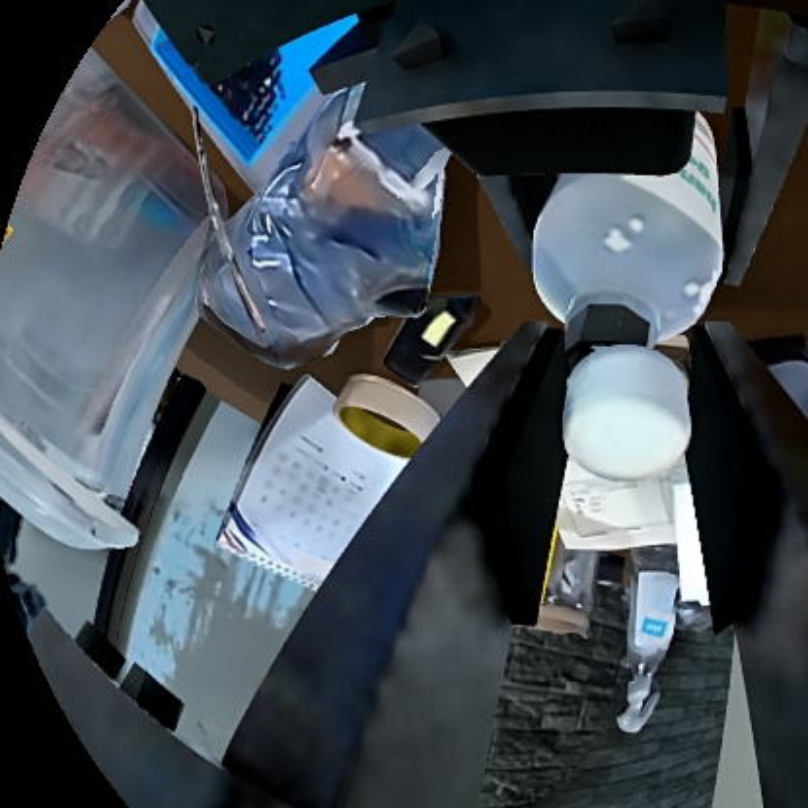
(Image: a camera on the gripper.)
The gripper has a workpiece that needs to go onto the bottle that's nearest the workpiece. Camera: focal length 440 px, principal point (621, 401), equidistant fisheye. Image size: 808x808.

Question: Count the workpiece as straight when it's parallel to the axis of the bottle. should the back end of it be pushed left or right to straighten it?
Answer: left

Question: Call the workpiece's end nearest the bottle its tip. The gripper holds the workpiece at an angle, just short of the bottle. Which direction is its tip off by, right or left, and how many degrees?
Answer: Left, 4 degrees

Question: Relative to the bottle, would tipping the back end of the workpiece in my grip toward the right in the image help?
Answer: No

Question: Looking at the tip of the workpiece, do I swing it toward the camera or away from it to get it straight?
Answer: Toward

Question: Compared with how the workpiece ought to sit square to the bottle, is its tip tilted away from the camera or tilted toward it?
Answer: Away from the camera

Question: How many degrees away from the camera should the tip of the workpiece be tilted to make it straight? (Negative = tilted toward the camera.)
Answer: -17°

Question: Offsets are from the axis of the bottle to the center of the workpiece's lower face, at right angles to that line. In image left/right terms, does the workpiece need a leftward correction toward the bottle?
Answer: Yes

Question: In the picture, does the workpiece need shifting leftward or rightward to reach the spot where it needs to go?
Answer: It needs shifting leftward.

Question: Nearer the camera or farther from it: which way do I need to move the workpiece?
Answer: Nearer the camera.

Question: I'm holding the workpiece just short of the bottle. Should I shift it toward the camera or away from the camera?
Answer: I should shift it toward the camera.
